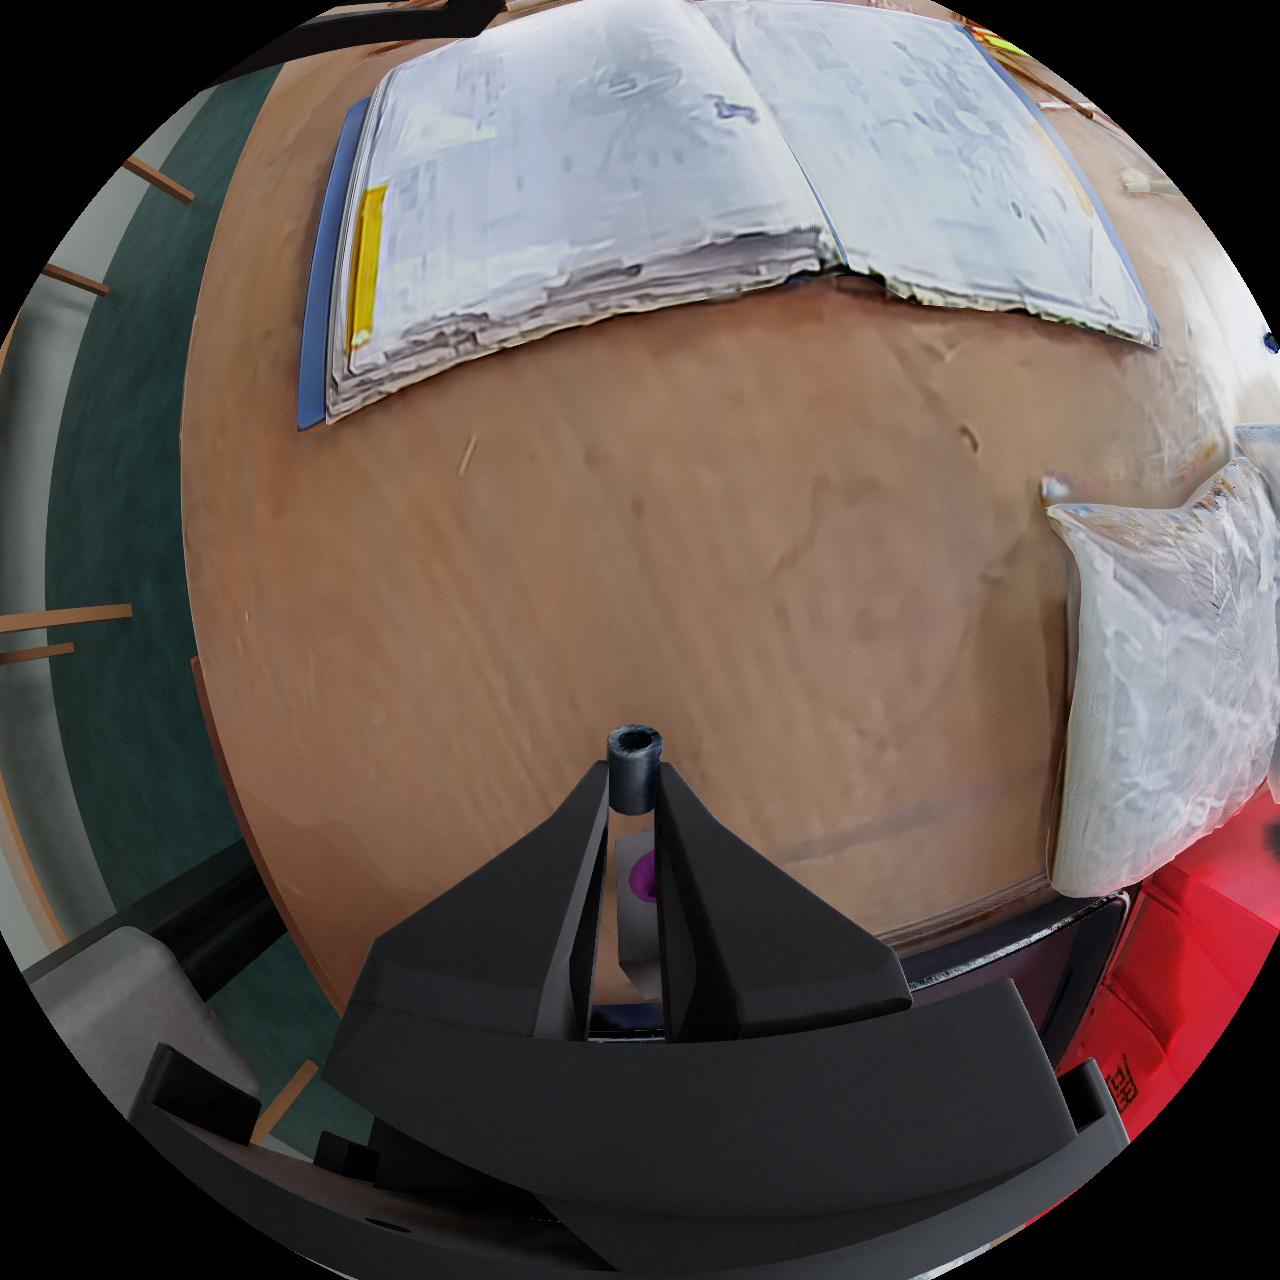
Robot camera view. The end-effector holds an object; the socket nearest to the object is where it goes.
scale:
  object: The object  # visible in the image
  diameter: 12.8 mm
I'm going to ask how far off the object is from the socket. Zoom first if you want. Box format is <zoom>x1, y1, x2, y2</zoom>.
<zoom>510, 680, 780, 950</zoom>
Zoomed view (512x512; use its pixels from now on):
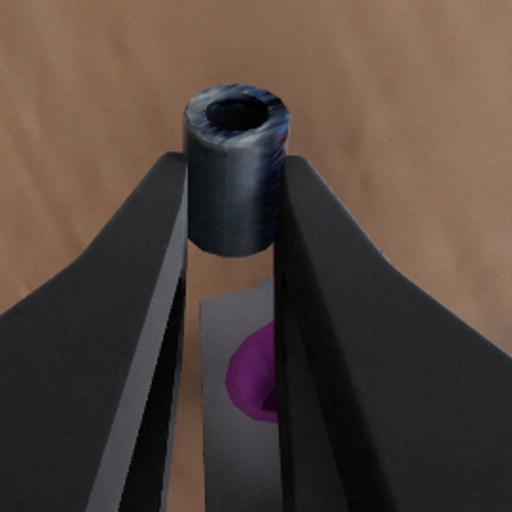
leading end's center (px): (231, 225)
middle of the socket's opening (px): (292, 366)
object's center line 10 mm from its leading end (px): (234, 167)
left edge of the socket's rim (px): (238, 388)
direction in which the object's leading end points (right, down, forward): [-0.04, 0.91, 0.41]
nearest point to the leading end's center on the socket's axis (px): (245, 255)
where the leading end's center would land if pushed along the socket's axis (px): (278, 336)
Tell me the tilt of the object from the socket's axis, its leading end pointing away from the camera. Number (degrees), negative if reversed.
7
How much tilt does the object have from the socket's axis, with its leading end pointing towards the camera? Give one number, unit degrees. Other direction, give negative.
-7
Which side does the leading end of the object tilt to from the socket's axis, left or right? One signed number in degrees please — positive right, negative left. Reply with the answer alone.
-18
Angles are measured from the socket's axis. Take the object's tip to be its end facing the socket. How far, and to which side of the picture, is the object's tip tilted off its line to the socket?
18° to the left
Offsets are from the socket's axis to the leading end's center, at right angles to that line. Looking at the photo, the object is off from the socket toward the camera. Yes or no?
No
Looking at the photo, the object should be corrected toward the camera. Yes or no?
Yes
